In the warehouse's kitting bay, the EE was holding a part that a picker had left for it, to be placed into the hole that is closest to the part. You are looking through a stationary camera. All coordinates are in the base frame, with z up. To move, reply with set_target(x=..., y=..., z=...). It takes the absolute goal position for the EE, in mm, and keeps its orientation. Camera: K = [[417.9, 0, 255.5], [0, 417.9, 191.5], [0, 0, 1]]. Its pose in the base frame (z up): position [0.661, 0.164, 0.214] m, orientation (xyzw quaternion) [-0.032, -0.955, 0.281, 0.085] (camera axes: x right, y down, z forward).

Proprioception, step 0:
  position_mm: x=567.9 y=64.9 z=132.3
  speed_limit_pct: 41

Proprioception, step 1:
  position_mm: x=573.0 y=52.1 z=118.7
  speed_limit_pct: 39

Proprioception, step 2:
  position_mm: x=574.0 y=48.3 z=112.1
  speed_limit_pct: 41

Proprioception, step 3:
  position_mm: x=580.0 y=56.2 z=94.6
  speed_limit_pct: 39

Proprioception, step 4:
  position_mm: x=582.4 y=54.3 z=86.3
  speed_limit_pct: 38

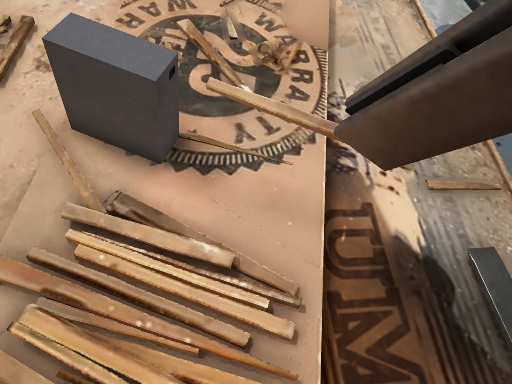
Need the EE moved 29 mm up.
set_target(x=582.4, y=54.3, z=115.3)
